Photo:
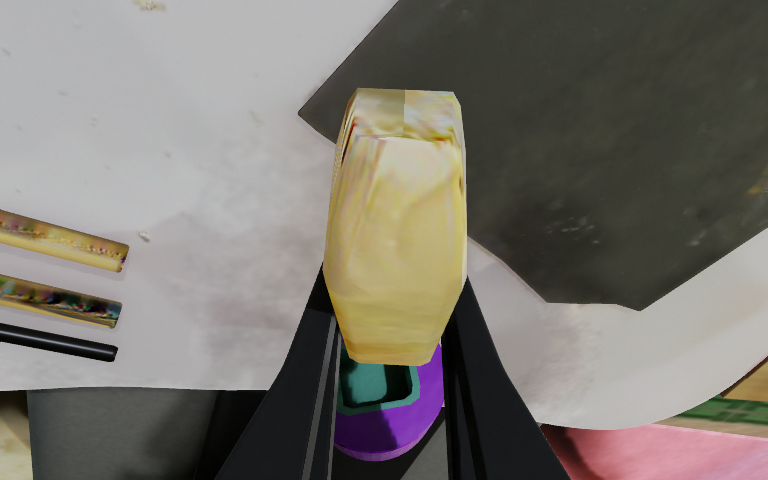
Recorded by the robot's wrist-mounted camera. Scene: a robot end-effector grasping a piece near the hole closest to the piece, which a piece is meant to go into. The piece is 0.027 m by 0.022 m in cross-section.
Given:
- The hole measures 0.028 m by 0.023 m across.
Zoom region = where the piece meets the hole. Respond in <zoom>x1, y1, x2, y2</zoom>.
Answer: <zoom>230, 130, 530, 430</zoom>
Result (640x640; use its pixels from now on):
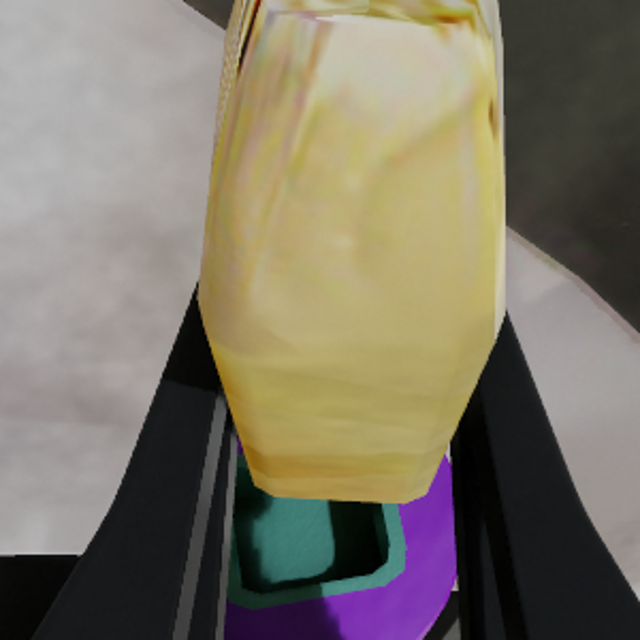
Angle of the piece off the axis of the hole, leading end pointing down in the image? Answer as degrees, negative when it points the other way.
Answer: -2.9
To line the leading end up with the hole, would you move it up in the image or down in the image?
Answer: down
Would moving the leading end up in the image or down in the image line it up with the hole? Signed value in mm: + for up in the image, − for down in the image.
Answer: -5
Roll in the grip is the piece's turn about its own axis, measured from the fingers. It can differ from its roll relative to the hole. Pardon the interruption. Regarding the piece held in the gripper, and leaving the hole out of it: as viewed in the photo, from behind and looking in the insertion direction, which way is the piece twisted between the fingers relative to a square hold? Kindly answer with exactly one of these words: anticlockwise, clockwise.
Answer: clockwise
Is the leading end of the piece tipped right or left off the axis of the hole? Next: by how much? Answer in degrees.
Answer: right, 0.3 degrees
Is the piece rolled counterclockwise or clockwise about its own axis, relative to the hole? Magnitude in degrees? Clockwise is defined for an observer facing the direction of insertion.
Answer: clockwise, 13.0 degrees
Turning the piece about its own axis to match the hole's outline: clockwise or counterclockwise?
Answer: counterclockwise
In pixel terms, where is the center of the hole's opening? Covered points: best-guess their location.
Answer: (306, 519)
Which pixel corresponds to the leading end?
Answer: (343, 427)
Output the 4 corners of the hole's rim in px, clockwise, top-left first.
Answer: (220, 470), (370, 444), (394, 570), (238, 598)
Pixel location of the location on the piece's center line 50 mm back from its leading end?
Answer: (349, 317)
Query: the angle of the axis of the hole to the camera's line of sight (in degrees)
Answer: 12.0 degrees
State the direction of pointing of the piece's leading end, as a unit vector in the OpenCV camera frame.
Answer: [0.00, 0.40, 0.92]
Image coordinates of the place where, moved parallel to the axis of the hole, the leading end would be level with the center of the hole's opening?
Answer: (339, 490)
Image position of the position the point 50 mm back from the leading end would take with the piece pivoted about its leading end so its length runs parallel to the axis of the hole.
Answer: (351, 295)
